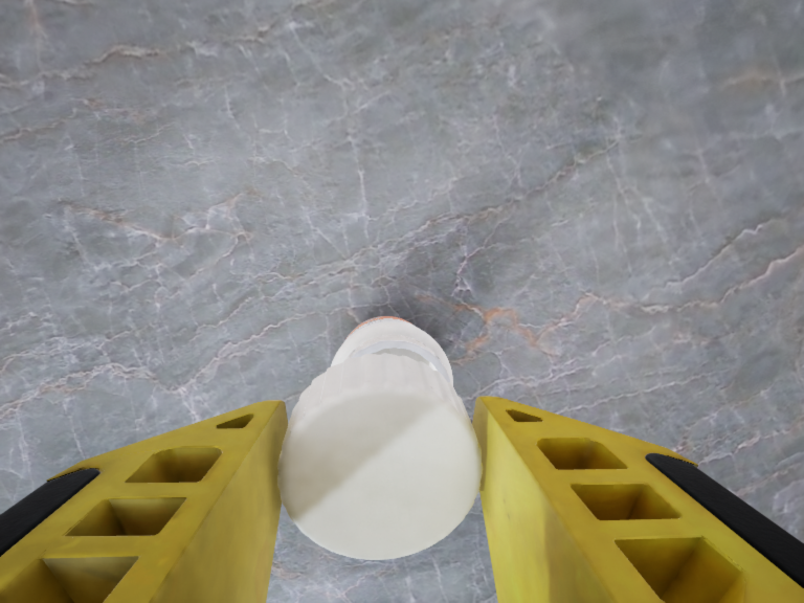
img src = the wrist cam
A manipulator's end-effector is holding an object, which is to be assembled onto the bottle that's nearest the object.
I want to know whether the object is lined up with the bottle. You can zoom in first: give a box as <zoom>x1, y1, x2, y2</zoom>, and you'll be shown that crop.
<zoom>270, 253, 620, 603</zoom>
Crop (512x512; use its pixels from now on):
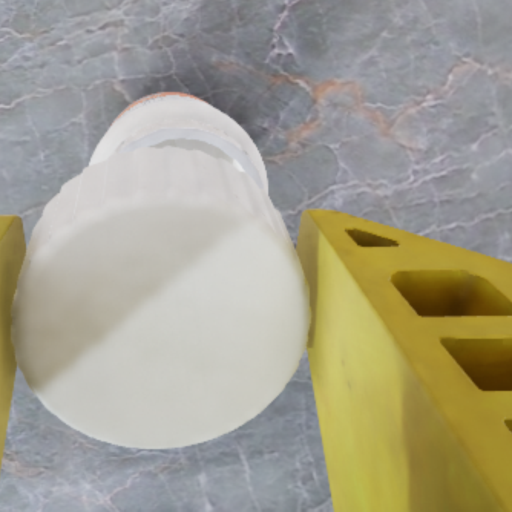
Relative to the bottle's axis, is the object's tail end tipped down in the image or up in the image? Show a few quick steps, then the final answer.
Leading end at [160, 268]
10 mm back along its center line: [162, 308]
If it were straight, that would be at [161, 291]
The difference has a component of 17.8 px down in the image
At about 6.99 px/mm, that's 17.8 / 6.99 = 2.5 mm
Its tail end leans asin(2.5 / 10) = 14° that way, so its leading end points up in the image
Answer: down
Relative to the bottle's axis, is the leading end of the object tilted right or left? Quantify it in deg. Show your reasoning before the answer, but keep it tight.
Leading end at [160, 268]
10 mm back along its center line: [162, 308]
If it were straight, that would be at [161, 291]
The difference has a component of 1.6 px right
At about 7.0 px/mm, that's 1.6 / 7.0 = 0.2 mm
Its tail end leans asin(0.2 / 10) = 1° that way, so its leading end points left
Answer: 1 degree left
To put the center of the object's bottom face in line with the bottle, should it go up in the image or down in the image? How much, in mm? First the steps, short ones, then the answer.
Leading end at [160, 268], bottle at [181, 215]
Gap along the axis ≈ 26.1 mm
Pushed straight on, it lands at [160, 226]
Its miss has a component of 10.8 px down in the image
Scale that way ≈ 4.96 px/mm
Offset = 10.8 / 4.96 = 2.2 mm
Answer: 2.2 mm up
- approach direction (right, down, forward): [-0.06, 0.00, 1.00]
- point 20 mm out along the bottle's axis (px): [186, 243]
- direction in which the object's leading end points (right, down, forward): [-0.08, -0.26, 0.96]
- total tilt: 15 degrees
